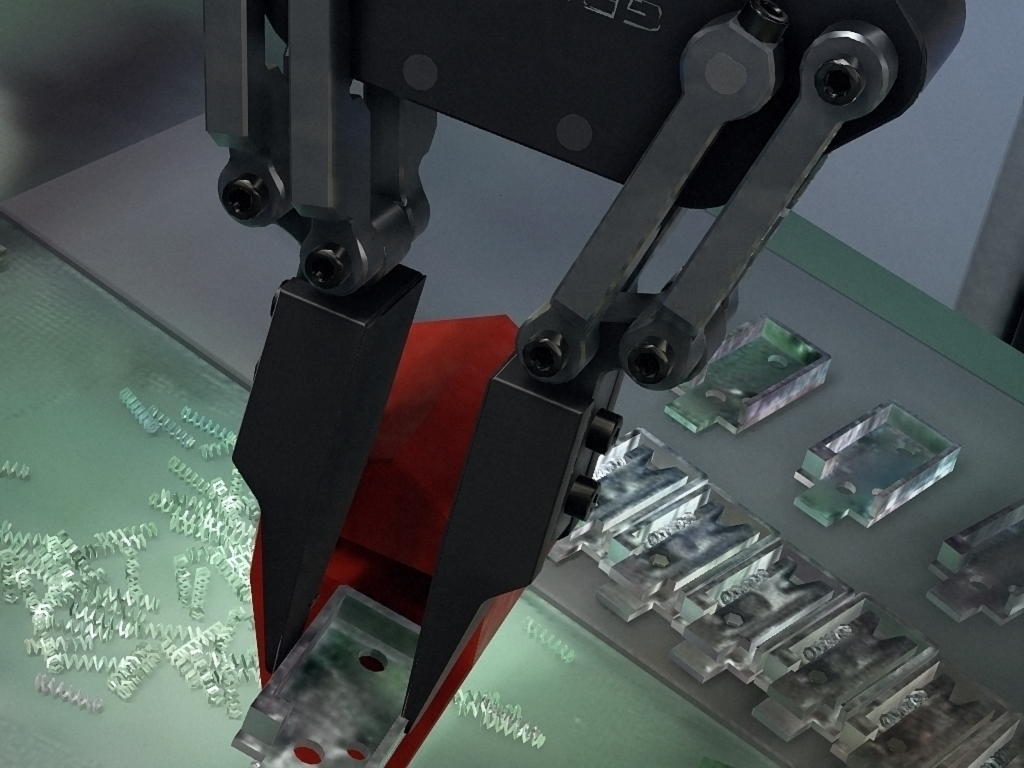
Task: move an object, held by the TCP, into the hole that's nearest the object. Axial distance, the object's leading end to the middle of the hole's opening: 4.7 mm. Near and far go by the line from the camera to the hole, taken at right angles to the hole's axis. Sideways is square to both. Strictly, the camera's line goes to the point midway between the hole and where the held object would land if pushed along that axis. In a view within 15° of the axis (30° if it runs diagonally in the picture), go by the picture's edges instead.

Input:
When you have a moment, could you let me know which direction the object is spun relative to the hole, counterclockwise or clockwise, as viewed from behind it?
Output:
Clockwise
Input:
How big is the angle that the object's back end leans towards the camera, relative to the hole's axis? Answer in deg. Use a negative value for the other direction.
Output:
+1
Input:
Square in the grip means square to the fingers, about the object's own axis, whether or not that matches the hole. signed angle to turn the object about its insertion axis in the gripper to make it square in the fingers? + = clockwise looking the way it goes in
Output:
-8°
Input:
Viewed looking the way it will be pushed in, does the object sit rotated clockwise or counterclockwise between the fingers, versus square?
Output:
clockwise
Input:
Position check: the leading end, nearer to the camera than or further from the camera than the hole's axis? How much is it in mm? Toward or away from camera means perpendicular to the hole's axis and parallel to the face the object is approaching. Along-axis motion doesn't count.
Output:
1.9 mm further
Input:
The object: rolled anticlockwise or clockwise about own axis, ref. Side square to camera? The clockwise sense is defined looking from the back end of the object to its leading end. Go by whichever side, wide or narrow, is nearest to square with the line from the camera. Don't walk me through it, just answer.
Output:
anticlockwise
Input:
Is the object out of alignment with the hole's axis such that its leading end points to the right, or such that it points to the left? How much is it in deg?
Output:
0°
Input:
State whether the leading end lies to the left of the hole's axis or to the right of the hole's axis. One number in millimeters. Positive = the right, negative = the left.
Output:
+7.5
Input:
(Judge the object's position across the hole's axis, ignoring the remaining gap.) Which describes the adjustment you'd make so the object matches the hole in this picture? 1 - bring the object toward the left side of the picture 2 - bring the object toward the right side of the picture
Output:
1
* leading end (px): (392, 629)
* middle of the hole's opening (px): (368, 571)
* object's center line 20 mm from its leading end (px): (333, 714)
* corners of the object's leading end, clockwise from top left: (341, 581), (457, 646), (443, 677), (328, 612)
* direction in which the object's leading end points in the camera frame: [0.37, -0.50, 0.78]
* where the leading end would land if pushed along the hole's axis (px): (406, 610)
